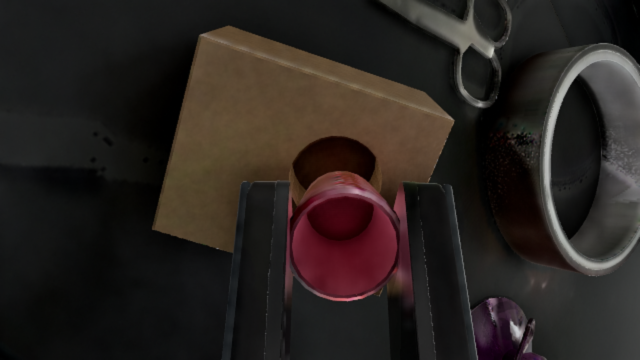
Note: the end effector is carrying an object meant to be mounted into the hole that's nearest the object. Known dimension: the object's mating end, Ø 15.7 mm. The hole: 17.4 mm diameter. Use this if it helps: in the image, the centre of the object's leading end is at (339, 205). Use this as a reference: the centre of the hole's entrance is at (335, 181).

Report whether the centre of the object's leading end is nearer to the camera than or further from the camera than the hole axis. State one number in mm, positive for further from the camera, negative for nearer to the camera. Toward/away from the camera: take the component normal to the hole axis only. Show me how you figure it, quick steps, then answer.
Leading end at (339, 205), hole at (335, 181)
Gap along the axis ≈ 5.3 mm
Pushed straight in, it lands at (338, 195)
Its miss has a component of 14.1 px further from the camera
Scale that way ≈ 4.99 px/mm
Offset = 14.1 / 4.99 = 2.8 mm
Final answer: 2.8
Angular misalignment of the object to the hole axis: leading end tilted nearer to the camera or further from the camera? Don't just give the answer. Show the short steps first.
If it were straight, the object would be seen about 23° from end-on
It's seen about 17° from end-on
Its rear end leans 23 - 17 = 6° nearer to the camera, so its leading end points further from the camera
Final answer: Further
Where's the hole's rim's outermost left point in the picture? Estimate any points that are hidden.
(288, 184)
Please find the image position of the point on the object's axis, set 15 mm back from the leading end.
(343, 234)
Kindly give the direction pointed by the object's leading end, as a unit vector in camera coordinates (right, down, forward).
[0.00, -0.24, 0.97]
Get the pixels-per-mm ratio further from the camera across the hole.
5.0
